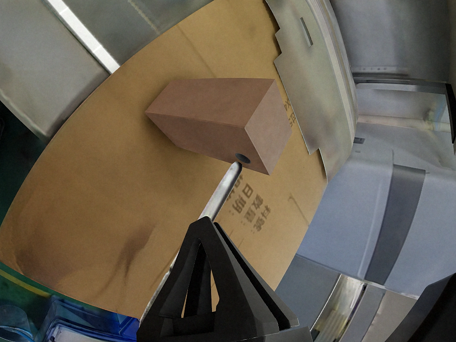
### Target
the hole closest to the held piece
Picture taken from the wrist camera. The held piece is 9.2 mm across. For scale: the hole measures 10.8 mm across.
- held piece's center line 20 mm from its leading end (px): [224, 187]
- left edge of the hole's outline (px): [235, 154]
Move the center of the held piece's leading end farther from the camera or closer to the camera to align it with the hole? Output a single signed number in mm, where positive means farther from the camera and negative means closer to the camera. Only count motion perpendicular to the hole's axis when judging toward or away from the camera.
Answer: -7.4
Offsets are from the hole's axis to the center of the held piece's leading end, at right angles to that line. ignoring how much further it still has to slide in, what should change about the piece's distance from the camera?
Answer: make it closer
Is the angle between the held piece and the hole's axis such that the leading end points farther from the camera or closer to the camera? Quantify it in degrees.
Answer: 1 deg farther
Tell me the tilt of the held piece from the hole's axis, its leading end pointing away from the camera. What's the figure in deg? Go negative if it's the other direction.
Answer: 1
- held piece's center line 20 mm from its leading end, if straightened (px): [224, 187]
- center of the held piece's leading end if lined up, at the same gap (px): [241, 160]
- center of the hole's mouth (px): [243, 158]
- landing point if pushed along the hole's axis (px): [240, 161]
